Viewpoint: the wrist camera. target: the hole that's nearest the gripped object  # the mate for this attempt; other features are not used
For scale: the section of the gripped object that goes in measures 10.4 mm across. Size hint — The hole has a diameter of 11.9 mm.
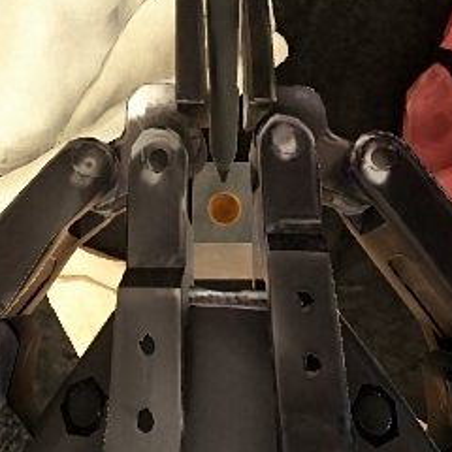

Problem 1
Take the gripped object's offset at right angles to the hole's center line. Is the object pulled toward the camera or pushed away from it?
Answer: pushed

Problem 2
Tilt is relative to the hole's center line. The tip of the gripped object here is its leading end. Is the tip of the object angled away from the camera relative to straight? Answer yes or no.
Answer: no

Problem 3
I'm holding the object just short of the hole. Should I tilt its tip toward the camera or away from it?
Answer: Away from the camera.

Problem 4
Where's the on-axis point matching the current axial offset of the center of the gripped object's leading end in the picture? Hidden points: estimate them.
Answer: x=224, y=197

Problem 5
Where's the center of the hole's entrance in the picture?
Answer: x=224, y=208

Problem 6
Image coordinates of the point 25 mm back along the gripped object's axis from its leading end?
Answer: x=223, y=138

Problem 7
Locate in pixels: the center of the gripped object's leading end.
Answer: x=223, y=180

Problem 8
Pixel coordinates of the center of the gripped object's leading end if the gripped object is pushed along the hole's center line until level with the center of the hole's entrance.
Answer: x=223, y=192

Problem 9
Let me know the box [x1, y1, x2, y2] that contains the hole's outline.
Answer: [209, 194, 239, 223]

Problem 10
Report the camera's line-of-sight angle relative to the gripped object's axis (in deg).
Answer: 35.7

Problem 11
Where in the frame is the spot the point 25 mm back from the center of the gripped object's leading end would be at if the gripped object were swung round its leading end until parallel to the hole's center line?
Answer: x=223, y=146

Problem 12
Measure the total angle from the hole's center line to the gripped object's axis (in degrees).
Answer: 8.1
